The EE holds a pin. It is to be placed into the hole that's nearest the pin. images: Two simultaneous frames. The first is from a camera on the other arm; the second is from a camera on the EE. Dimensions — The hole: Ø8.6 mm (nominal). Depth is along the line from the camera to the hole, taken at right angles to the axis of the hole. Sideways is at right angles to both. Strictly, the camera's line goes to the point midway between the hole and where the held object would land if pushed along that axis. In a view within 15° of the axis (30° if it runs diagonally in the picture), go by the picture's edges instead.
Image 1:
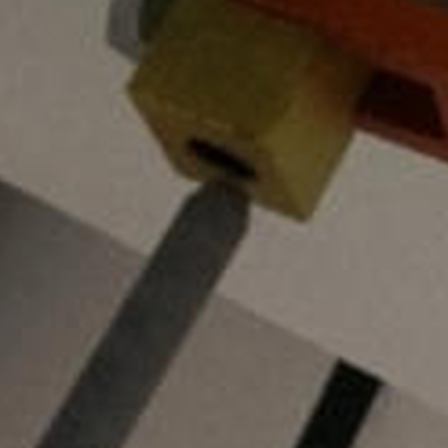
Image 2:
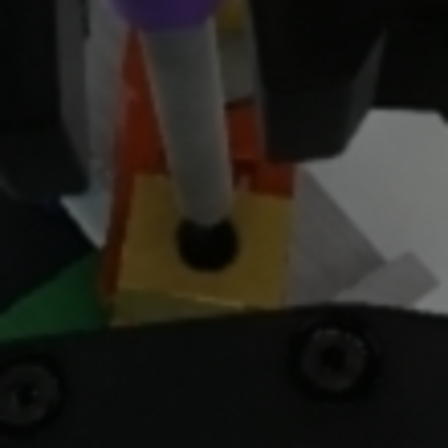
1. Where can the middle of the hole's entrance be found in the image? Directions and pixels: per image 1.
(219, 160)

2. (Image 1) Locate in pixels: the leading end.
(231, 190)

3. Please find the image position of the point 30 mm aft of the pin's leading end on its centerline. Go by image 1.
(117, 384)

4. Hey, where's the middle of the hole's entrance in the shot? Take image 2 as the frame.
(207, 241)

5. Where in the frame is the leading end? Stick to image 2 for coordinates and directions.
(207, 210)

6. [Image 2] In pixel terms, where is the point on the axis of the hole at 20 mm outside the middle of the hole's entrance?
(226, 188)

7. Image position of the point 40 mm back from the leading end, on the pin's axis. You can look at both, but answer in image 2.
(180, 50)

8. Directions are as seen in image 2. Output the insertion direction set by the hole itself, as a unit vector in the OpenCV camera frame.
[-0.10, 0.37, 0.93]

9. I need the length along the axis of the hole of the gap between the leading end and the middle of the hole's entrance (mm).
3.5 mm

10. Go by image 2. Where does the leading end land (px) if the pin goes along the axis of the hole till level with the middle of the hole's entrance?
(204, 219)

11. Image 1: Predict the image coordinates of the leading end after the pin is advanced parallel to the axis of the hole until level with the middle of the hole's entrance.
(244, 166)

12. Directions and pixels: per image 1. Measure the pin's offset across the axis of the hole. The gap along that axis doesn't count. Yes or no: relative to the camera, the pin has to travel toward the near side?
No

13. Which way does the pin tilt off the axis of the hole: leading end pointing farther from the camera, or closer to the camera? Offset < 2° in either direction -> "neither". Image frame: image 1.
Farther

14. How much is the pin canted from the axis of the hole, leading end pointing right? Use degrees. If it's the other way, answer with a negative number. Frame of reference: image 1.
2.0

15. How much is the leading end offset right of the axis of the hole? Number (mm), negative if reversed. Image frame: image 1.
2.8

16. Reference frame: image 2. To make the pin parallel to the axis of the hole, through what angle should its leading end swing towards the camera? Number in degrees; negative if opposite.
-0.5

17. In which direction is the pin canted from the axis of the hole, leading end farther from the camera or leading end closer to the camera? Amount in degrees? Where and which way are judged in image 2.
Closer, 0.5°

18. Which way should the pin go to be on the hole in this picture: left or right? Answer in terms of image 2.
right

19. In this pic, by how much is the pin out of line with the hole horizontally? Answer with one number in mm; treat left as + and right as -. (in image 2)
+1.5 mm

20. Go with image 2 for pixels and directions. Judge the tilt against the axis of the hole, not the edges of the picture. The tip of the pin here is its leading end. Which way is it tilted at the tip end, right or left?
right
